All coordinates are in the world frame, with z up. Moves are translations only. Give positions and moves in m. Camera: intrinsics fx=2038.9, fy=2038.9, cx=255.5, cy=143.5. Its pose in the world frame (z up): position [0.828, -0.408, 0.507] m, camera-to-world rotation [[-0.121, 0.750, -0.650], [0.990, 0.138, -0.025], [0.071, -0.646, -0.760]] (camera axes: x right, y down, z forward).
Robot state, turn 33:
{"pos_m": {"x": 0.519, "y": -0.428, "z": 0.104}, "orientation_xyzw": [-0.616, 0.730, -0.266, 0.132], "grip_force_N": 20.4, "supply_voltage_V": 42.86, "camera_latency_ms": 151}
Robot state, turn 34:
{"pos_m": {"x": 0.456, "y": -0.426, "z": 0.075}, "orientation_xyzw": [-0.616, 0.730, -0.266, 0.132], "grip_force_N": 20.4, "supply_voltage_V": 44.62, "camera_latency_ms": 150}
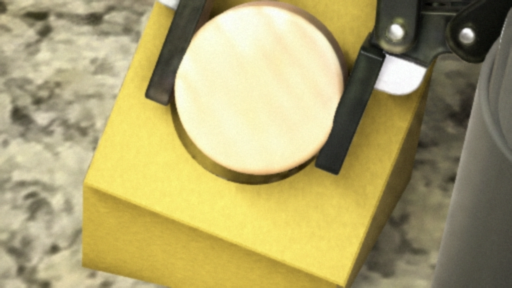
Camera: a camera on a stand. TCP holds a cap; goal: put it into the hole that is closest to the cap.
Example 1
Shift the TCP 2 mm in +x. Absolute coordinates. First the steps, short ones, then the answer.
Now at {"x": 0.456, "y": -0.426, "z": 0.075}
Move by {"x": 0.002, "y": 0.000, "z": 0.000}
x: 0.456 + 0.002 = 0.458
y: -0.426 + 0.000 = -0.426
z: 0.075 + 0.000 = 0.075
Final answer: {"x": 0.458, "y": -0.426, "z": 0.075}
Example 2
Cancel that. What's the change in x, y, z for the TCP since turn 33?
{"x": -0.063, "y": 0.002, "z": -0.029}
